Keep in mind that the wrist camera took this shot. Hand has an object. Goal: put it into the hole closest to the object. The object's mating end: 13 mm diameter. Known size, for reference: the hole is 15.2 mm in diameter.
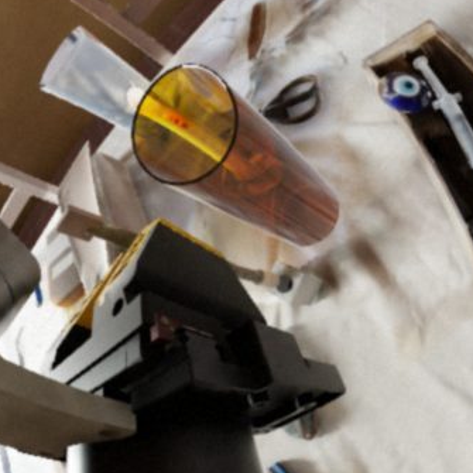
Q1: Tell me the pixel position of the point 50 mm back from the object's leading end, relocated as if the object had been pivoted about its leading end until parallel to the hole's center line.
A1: (240, 273)

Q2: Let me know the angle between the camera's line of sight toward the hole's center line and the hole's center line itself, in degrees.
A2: 27°

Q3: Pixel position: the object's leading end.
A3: (274, 281)

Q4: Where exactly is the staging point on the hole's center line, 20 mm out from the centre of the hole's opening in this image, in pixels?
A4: (272, 281)

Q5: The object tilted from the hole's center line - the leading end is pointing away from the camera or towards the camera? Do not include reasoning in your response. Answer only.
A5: Towards

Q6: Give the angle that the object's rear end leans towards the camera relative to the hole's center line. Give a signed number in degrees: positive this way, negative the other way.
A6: -2

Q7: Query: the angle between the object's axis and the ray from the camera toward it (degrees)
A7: 30°

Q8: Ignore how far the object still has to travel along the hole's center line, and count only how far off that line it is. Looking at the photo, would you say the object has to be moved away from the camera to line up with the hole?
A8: No

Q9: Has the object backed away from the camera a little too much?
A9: Yes

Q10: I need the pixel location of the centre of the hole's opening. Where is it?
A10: (284, 283)

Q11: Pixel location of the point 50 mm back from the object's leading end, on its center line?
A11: (238, 272)

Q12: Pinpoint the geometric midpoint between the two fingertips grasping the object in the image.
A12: (144, 244)

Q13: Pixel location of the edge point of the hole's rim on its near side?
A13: (292, 285)

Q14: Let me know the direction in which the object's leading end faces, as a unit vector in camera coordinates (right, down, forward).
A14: [0.68, 0.36, 0.64]

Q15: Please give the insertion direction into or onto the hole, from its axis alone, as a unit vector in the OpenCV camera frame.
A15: [0.66, 0.35, 0.66]

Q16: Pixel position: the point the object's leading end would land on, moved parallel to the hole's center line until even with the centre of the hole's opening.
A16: (275, 281)
